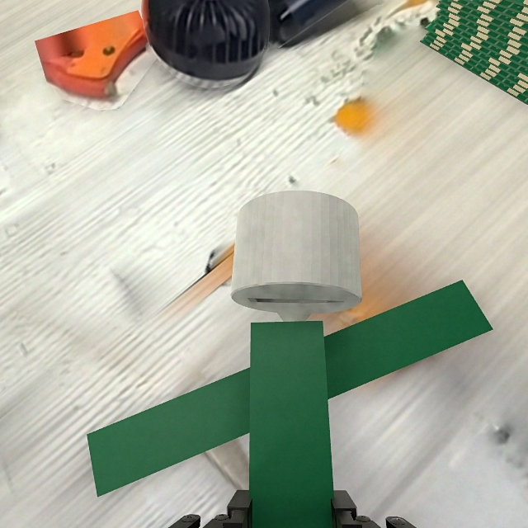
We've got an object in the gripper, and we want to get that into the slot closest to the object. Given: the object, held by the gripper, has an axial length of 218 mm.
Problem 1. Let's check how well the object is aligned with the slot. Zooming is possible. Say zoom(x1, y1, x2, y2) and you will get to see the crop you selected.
zoom(120, 200, 440, 520)
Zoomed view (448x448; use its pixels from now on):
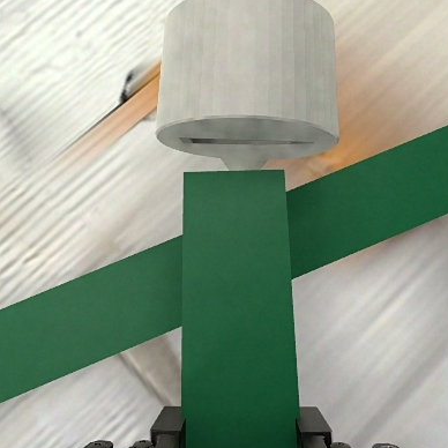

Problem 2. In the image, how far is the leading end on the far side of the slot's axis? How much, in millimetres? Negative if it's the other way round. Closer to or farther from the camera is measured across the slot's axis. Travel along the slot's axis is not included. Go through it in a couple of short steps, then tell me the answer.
Leading end at [233, 170], slot at [245, 142]
Gap along the axis ≈ 7.5 mm
Pushed straight in, it lands at [234, 146]
Its miss has a component of 4.6 px to the far side
Scale that way ≈ 0.74 px/mm
Offset = 4.6 / 0.74 = 6.2 mm
Answer: 6.2

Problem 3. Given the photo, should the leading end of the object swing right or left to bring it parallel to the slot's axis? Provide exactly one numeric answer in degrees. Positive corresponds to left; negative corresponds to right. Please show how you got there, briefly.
Leading end at [233, 170]
50 mm back along its center line: [238, 355]
If it were straight, that would be at [228, 354]
The difference has a component of 10.3 px right
At about 3.71 px/mm, that's 10.3 / 3.71 = 2.8 mm
Its back end leans asin(2.8 / 50) = 3° that way, so its leading end points left
Answer: -3

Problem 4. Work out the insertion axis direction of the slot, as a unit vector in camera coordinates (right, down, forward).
[0.05, -0.94, 0.33]
